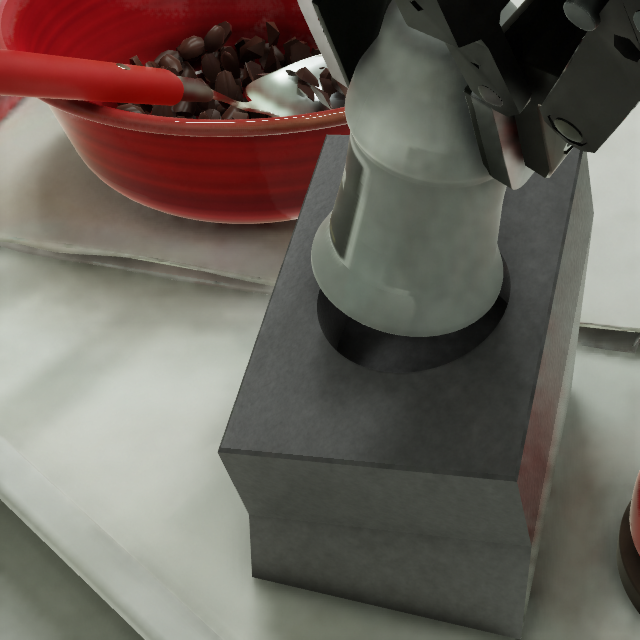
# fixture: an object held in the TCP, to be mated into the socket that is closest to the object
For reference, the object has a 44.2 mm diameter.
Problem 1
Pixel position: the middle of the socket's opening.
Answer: [412, 293]
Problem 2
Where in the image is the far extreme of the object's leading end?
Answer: [388, 201]
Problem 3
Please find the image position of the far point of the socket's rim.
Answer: [393, 224]
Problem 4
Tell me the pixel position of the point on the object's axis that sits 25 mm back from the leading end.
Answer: [423, 186]
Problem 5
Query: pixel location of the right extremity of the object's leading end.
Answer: [498, 262]
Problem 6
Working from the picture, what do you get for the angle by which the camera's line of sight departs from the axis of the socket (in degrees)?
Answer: 41°
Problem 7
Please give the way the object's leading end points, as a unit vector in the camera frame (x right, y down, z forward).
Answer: [-0.10, 0.67, 0.73]
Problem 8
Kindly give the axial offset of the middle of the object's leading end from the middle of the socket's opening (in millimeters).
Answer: 7.3 mm
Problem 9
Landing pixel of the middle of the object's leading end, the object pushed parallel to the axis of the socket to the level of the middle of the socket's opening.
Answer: [411, 286]
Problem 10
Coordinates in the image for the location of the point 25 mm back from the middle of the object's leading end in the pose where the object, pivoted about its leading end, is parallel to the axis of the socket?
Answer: [385, 192]
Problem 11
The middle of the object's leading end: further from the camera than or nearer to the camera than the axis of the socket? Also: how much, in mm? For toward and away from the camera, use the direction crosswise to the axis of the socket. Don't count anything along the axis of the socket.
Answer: Further, 2.0 mm
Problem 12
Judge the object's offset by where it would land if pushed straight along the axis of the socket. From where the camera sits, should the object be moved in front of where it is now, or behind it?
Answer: in front
